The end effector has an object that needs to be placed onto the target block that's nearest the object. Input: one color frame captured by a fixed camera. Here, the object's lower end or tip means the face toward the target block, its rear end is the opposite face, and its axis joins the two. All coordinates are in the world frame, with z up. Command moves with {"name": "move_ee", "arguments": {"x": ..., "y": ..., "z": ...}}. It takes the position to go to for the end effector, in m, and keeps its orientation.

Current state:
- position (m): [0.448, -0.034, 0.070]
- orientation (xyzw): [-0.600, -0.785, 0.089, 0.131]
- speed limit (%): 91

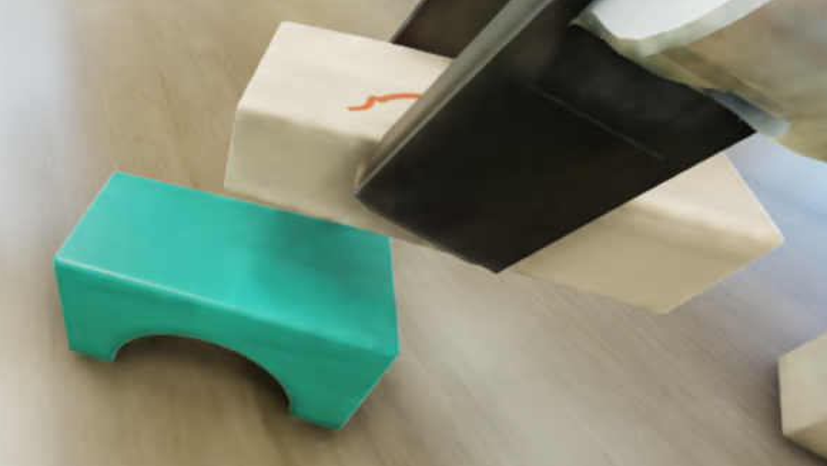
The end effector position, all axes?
[0.448, -0.034, 0.070]

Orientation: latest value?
[-0.600, -0.785, 0.089, 0.131]

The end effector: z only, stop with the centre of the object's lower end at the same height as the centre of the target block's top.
{"name": "move_ee", "arguments": {"x": 0.448, "y": -0.034, "z": 0.054}}

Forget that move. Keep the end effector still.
{"name": "move_ee", "arguments": {"x": 0.448, "y": -0.034, "z": 0.070}}
